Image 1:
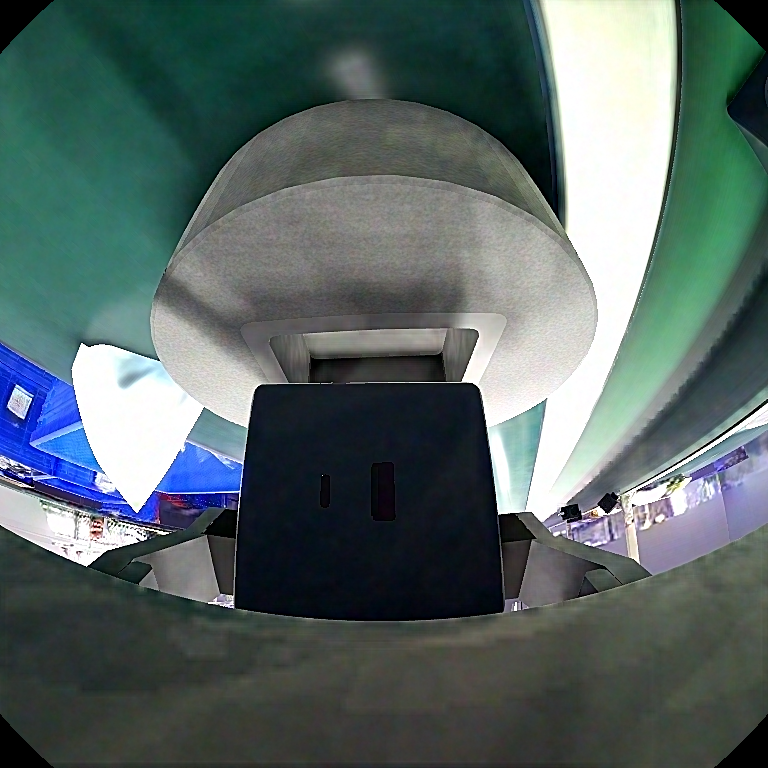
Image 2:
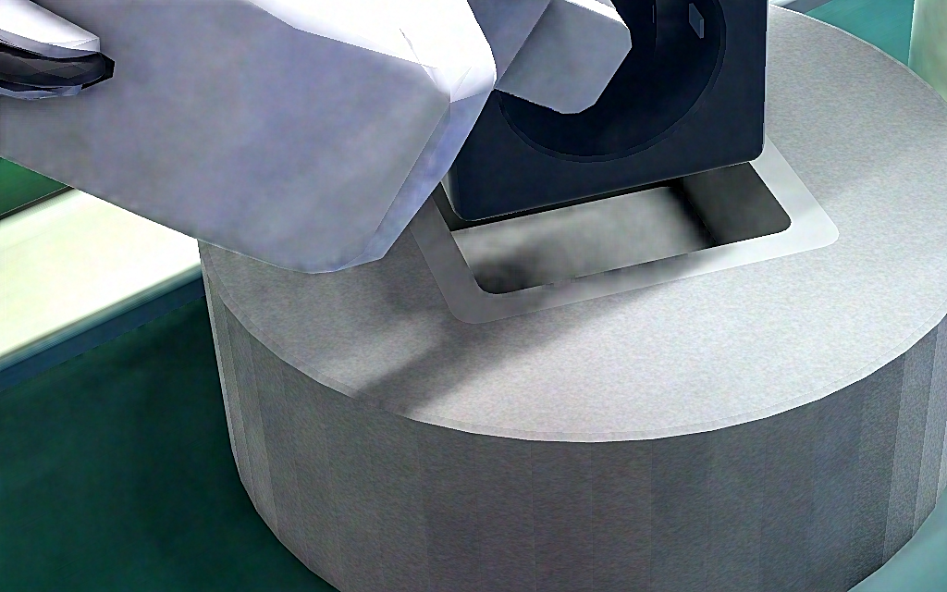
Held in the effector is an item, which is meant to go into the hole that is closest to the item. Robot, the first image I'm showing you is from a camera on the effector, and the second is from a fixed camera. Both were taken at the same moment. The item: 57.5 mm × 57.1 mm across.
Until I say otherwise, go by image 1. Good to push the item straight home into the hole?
No. Move the item 2.9 mm right and 4.4 mm to the far side. Then push it straight in.
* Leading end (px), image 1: [368, 422]
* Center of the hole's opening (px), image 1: [376, 382]
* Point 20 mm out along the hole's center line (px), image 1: [377, 438]
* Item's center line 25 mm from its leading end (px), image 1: [368, 501]
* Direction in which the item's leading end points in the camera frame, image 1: [-0.02, -0.87, 0.49]
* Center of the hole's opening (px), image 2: [588, 173]
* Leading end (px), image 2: [569, 115]
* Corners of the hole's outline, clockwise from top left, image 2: [396, 123], [679, 66], [798, 228], [482, 298]
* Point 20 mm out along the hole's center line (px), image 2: [586, 85]
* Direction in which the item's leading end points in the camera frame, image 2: [0.07, 0.77, 0.63]
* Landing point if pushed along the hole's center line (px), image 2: [570, 186]
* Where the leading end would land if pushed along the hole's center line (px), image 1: [367, 376]
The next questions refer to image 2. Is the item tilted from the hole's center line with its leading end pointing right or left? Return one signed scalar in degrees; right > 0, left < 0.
1
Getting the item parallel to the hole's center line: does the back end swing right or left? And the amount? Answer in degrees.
1° right
